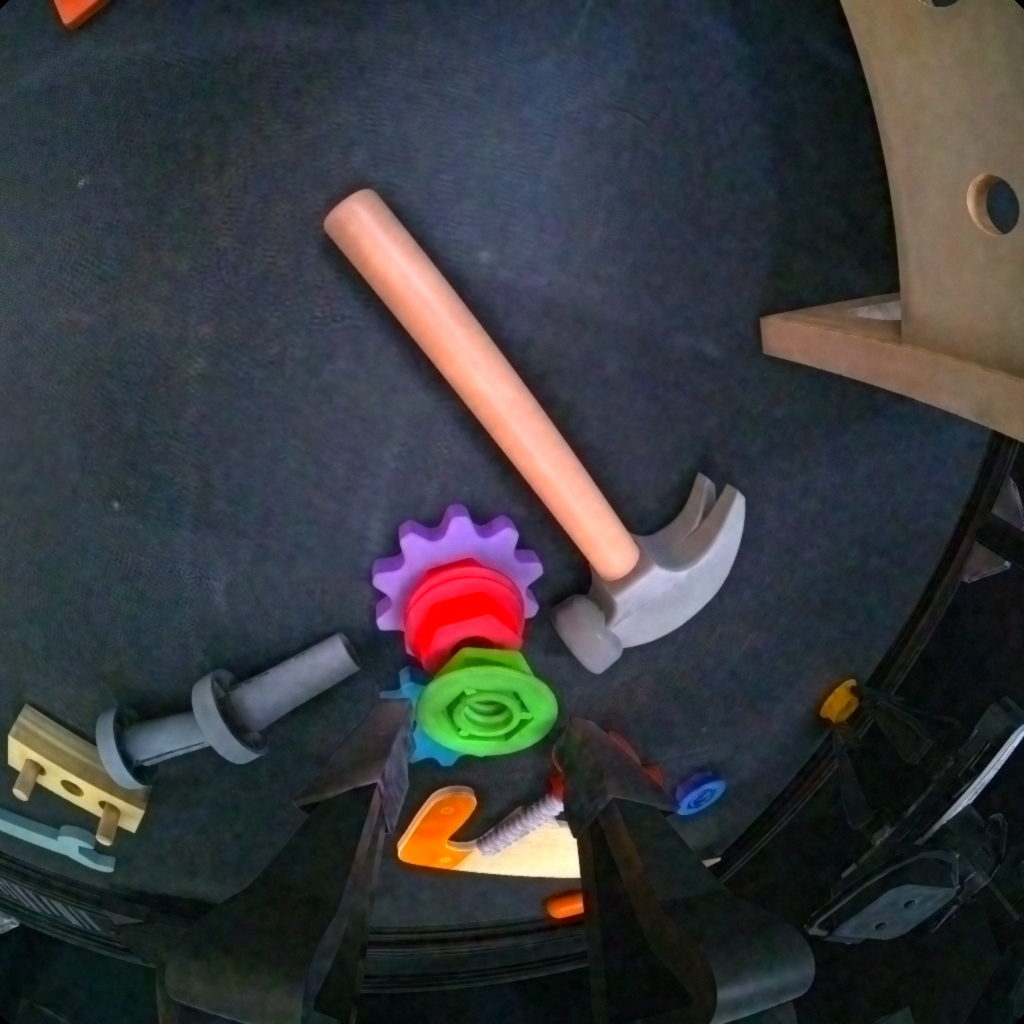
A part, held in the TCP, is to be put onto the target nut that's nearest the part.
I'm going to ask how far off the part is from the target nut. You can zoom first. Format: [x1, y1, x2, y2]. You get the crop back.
[350, 580, 540, 770]
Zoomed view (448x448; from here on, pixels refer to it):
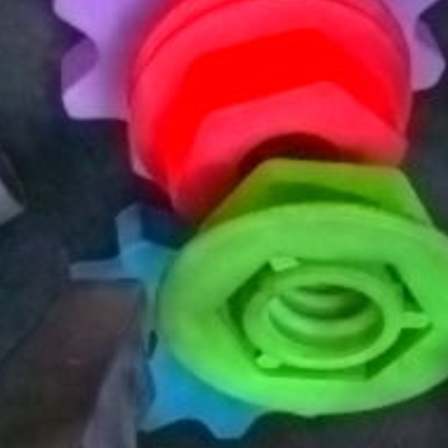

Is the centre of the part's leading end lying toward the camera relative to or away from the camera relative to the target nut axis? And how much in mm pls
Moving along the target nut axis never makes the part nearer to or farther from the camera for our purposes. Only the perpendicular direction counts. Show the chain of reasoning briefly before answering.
Leading end at (321, 238), target nut at (290, 178)
Gap along the axis ≈ 5.6 mm
Pushed straight on, it lands at (312, 205)
Its miss has a component of 31.2 px away from the camera
Scale that way ≈ 6.38 px/mm
Offset = 31.2 / 6.38 = 4.9 mm
Final answer: Away, 4.9 mm

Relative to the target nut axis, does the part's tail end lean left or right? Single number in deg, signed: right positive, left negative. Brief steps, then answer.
Leading end at (321, 238)
10 mm back along its center line: (322, 306)
If it were straight, that would be at (341, 302)
The difference has a component of 19.4 px left
At about 9.57 px/mm, that's 19.4 / 9.57 = 2.0 mm
Its tail end leans asin(2.0 / 10) = 12° that way, so its leading end points right
Final answer: -12

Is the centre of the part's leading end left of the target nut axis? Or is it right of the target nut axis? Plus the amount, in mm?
Right, 1.6 mm

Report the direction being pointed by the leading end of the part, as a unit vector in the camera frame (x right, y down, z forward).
[-0.04, -0.46, 0.88]
